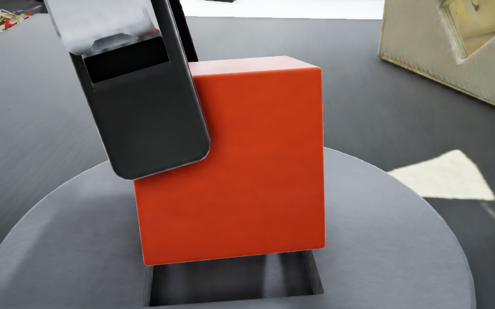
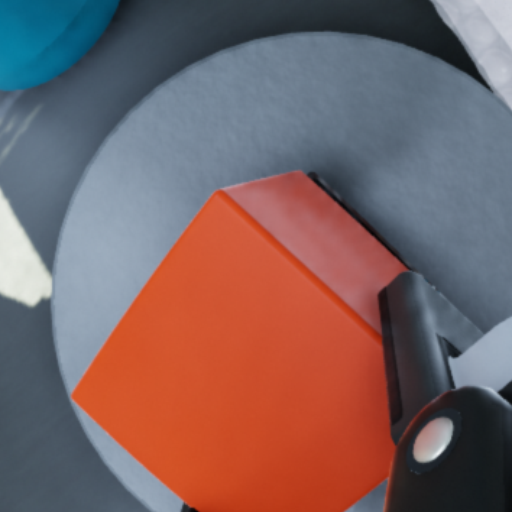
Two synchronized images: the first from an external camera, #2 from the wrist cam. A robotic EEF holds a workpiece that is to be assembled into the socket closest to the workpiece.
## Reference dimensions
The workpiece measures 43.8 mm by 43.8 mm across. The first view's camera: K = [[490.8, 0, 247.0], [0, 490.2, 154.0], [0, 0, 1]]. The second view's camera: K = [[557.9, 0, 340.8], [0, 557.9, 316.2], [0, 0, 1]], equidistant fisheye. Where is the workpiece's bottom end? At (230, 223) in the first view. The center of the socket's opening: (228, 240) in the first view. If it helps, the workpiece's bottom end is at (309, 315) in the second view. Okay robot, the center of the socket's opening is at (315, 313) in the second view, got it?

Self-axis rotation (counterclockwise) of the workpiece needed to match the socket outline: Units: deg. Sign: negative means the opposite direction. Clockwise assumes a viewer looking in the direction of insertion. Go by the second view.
-1
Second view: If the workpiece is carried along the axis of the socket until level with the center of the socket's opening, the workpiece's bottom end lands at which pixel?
(311, 312)
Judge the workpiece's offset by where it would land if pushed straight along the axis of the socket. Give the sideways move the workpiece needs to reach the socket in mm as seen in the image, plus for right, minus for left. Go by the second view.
+0.7 mm
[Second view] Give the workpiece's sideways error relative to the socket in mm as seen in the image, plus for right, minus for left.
-0.7 mm
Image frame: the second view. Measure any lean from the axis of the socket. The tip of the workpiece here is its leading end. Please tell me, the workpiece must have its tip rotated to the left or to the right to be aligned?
To the left.
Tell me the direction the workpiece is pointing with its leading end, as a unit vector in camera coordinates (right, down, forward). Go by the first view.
[0.06, 0.96, 0.26]
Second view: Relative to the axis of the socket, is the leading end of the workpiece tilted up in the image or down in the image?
Up
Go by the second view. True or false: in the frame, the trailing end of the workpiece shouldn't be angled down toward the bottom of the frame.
True
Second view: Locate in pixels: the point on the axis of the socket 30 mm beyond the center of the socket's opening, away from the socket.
(305, 331)
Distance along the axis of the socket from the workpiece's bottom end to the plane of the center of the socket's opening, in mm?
6.1 mm
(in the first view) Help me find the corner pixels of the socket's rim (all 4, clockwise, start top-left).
(154, 199), (293, 191), (324, 293), (140, 307)
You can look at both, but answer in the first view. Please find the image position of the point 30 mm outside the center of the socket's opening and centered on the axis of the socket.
(225, 149)
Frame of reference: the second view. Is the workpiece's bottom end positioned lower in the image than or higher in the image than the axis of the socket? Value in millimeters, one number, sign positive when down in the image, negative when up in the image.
-0.2
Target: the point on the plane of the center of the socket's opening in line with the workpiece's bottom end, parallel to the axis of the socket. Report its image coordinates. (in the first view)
(231, 239)
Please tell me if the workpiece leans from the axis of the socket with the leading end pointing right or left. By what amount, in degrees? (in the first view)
Right, 2 degrees
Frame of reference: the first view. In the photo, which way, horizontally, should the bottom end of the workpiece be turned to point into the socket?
Left
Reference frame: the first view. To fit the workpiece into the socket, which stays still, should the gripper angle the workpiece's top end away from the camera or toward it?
Angle the top end 15 degrees toward the camera.
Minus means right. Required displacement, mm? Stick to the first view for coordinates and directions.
0.7 mm
